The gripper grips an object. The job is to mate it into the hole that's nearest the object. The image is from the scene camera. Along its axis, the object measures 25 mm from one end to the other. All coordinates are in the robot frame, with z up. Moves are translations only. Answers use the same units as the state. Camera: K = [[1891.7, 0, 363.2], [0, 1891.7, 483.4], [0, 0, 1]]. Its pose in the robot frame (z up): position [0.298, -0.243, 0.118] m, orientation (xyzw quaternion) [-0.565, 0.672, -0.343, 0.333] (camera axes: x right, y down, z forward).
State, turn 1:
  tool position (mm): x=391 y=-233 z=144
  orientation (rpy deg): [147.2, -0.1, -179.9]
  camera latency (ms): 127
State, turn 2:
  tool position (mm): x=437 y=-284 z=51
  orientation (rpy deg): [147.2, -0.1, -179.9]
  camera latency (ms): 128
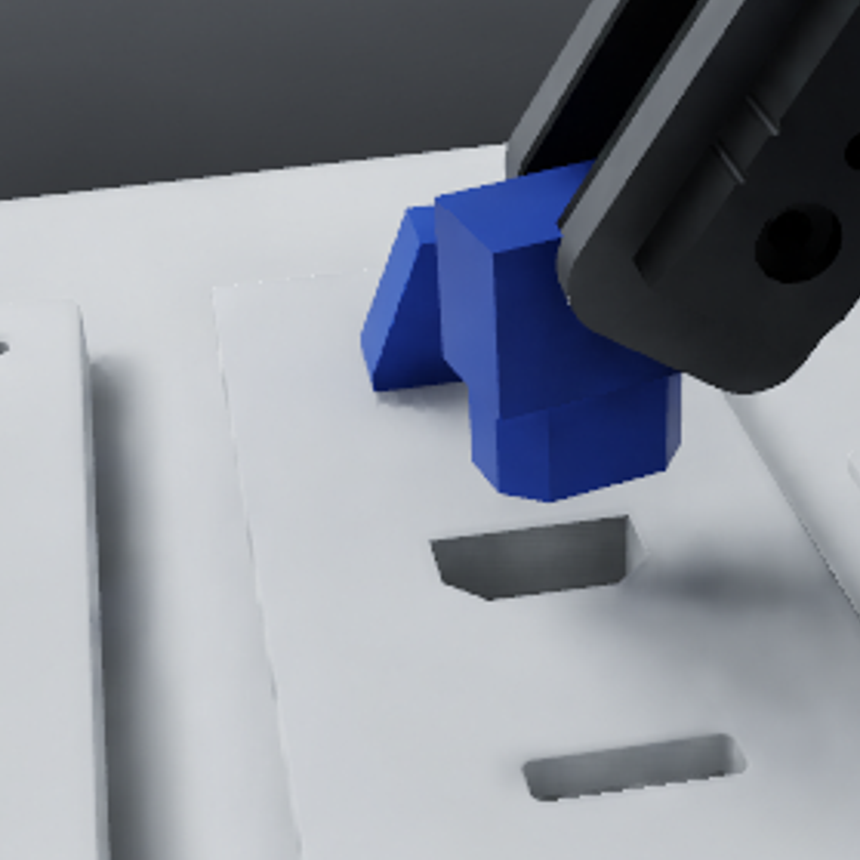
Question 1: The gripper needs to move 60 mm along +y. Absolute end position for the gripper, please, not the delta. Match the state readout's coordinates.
x=437 y=-224 z=51
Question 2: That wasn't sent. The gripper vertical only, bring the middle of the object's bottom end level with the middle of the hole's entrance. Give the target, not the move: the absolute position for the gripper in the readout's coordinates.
x=437 y=-284 z=41
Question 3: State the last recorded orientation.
[147.2, -0.1, -179.9]
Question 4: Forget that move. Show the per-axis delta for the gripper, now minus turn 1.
x=46 y=-51 z=-93
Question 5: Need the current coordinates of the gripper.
x=437 y=-284 z=51
